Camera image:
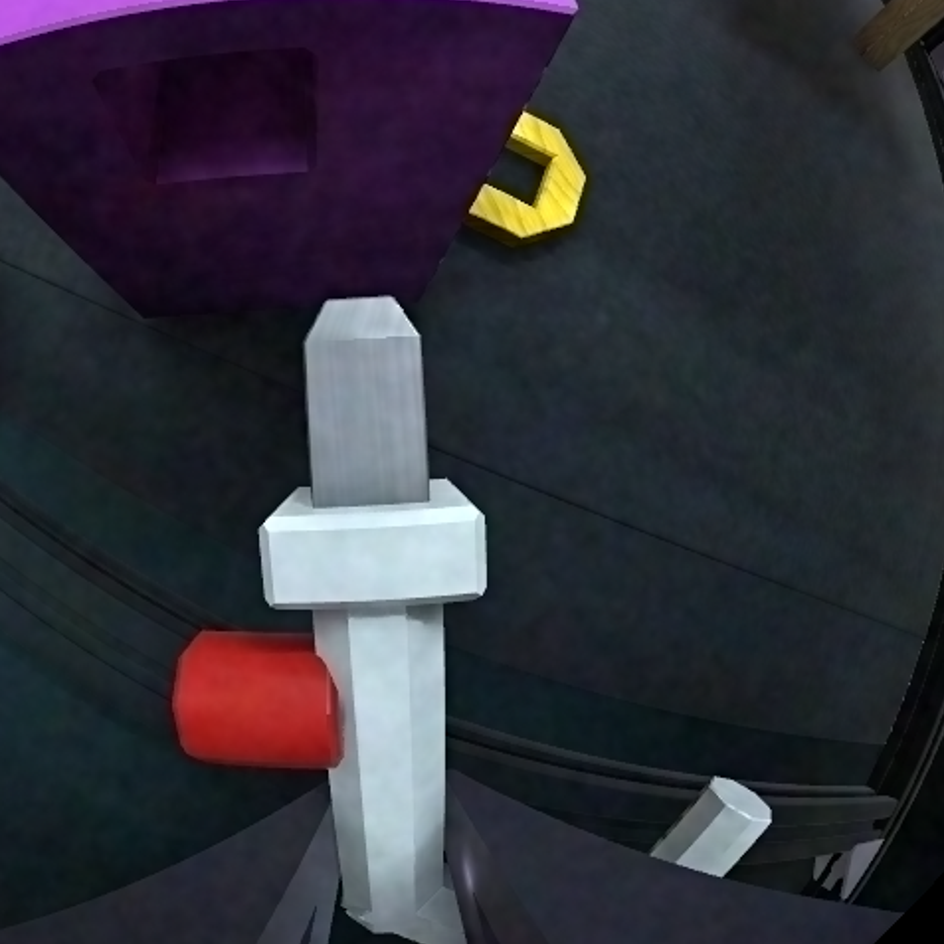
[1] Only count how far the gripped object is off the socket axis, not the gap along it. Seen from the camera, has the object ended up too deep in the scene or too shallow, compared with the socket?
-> Too deep
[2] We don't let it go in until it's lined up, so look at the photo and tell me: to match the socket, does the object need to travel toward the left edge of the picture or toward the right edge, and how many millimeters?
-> Toward the left edge, 13.4 mm
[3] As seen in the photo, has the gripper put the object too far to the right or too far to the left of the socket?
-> It has put it too far to the right.
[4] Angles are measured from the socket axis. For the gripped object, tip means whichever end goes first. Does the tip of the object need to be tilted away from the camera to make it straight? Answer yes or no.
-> yes
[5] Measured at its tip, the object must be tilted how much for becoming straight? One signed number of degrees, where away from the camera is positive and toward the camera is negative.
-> +7°
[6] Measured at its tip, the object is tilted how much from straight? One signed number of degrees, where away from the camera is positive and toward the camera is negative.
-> -7°
